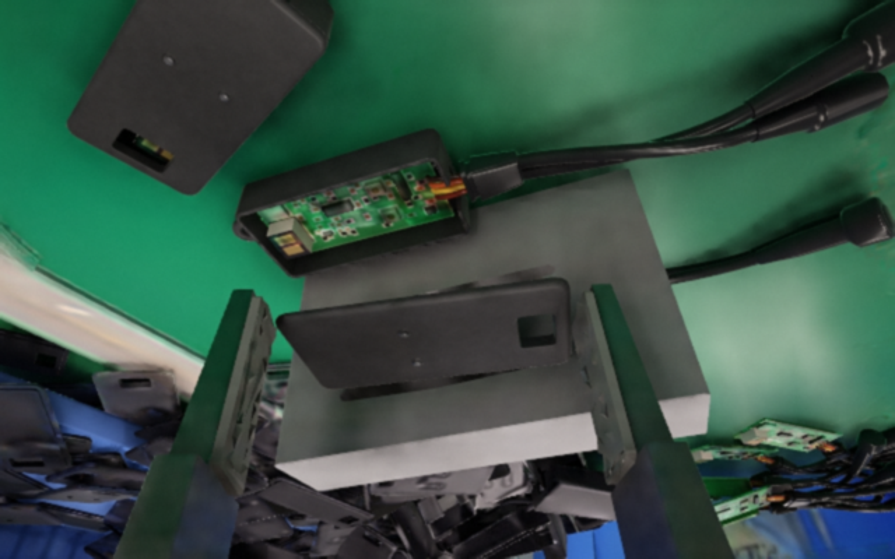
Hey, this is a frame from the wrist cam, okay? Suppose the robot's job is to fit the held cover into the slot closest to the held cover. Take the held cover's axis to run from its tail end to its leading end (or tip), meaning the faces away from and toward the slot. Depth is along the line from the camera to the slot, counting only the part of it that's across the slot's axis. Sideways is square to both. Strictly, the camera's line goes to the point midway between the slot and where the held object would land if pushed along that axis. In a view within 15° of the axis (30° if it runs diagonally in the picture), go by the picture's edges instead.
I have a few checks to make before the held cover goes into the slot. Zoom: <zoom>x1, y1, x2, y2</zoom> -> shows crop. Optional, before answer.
<zoom>280, 149, 690, 559</zoom>
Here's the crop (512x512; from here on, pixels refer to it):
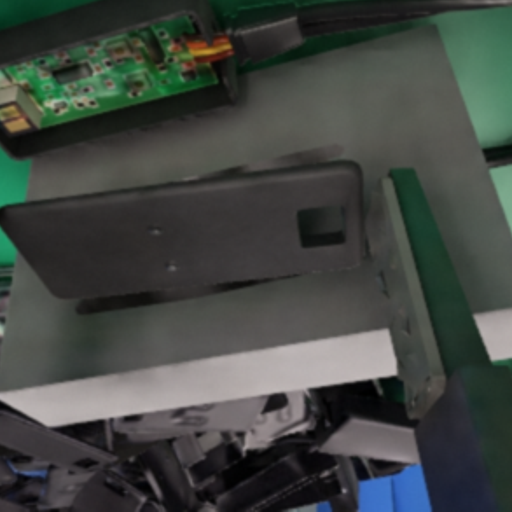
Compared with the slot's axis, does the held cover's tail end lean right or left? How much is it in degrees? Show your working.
Leading end at (205, 283)
30 mm back along its center line: (174, 203)
If it were straight, that would be at (152, 211)
The difference has a component of 22.7 px right
At about 5.5 px/mm, that's 22.7 / 5.5 = 4.1 mm
Its tail end leans asin(4.1 / 30) = 8° that way, so its leading end points left
Answer: Right, 8 degrees
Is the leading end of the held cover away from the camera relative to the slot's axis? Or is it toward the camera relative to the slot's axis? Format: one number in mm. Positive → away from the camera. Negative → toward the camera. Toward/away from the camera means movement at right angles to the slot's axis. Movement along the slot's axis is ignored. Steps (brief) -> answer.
Leading end at (205, 283), slot at (212, 284)
Gap along the axis ≈ 6.6 mm
Pushed straight in, it lands at (215, 296)
Its miss has a component of 11.1 px toward the camera
Scale that way ≈ 3.82 px/mm
Offset = 11.1 / 3.82 = 2.9 mm
Answer: -2.9
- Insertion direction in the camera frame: [0.32, 0.57, 0.75]
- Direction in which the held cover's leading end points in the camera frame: [0.18, 0.62, 0.76]
